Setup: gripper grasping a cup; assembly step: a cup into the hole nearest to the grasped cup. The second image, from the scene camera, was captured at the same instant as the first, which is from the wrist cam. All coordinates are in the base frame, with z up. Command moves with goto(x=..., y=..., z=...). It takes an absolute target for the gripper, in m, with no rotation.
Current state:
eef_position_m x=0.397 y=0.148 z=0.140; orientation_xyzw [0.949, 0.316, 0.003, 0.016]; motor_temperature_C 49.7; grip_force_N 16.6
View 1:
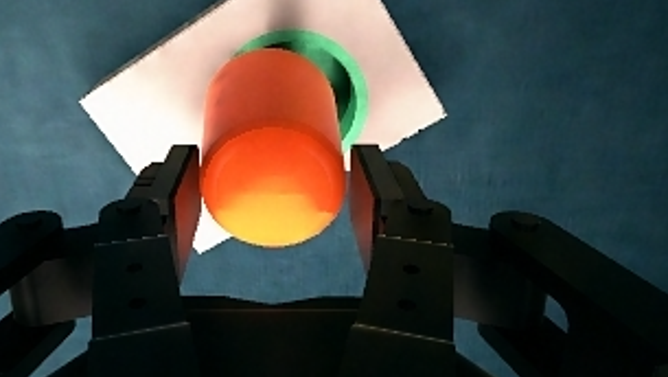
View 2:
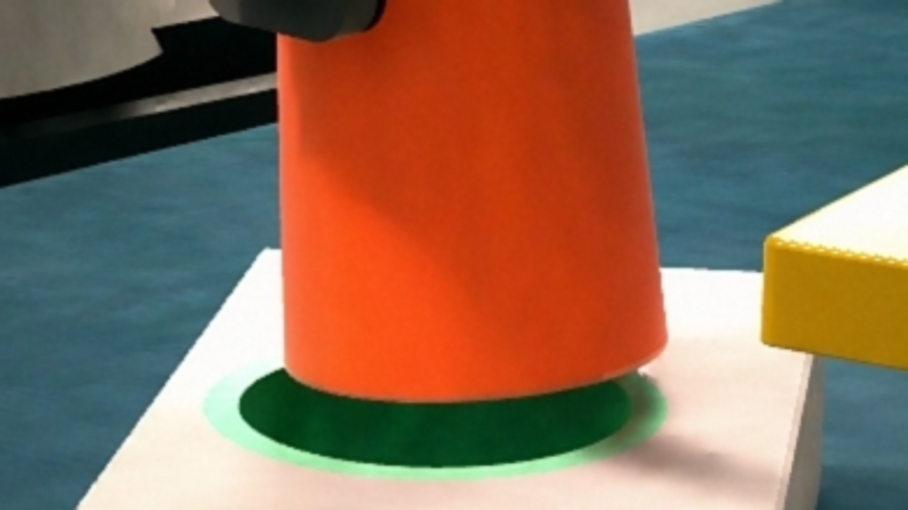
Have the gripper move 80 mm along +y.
goto(x=0.397, y=0.228, z=0.140)
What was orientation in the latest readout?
[0.949, 0.316, 0.003, 0.016]
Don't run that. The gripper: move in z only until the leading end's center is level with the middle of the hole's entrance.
goto(x=0.397, y=0.148, z=0.135)
